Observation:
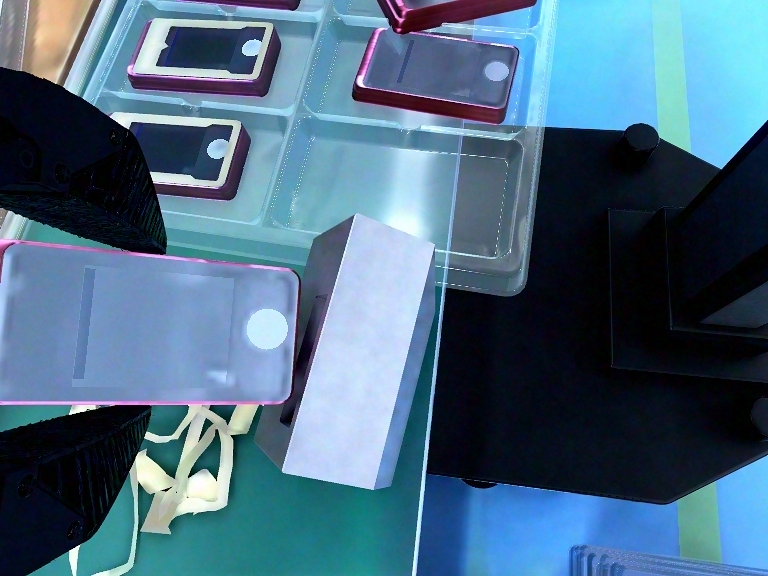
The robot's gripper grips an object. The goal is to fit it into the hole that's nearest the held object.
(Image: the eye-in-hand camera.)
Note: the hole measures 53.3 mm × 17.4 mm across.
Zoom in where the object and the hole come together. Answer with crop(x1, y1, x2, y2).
crop(0, 90, 440, 530)
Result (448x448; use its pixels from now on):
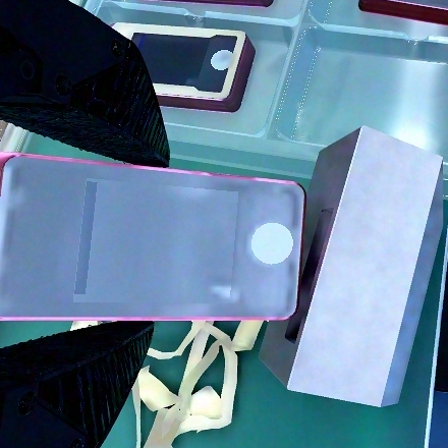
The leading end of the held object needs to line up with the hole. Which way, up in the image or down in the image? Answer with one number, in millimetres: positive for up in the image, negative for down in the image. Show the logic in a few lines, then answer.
Leading end at x=298, y=250, hole at x=308, y=273
Gap along the axis ≈ 6.0 mm
Pushed straight in, it lands at x=313, y=254
Its miss has a component of 19.1 px up in the image
Scale that way ≈ 2.57 px/mm
Offset = 19.1 / 2.57 = 7.4 mm
=> -7.4
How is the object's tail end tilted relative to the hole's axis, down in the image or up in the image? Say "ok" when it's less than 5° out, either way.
down
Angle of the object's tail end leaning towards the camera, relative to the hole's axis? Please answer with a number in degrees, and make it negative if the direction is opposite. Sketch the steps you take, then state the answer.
If it were straight, the object would be seen about 76° from end-on
It's seen about 76° from end-on
Its tail end leans 76 - 76 = 0°
=> 0
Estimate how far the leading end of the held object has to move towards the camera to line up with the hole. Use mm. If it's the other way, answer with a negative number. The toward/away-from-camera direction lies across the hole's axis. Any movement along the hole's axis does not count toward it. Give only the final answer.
+2.1
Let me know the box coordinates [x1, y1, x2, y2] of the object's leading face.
[289, 187, 308, 315]
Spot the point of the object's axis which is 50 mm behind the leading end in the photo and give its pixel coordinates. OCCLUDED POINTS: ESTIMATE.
x=160, y=243
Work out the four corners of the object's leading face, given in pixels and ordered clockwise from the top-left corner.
x=298, y=190, x=308, y=187, x=299, y=315, x=289, y=310
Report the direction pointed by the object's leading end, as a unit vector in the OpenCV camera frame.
[0.91, 0.09, 0.40]
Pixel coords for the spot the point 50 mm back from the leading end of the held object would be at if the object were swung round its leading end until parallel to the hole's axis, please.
x=167, y=211
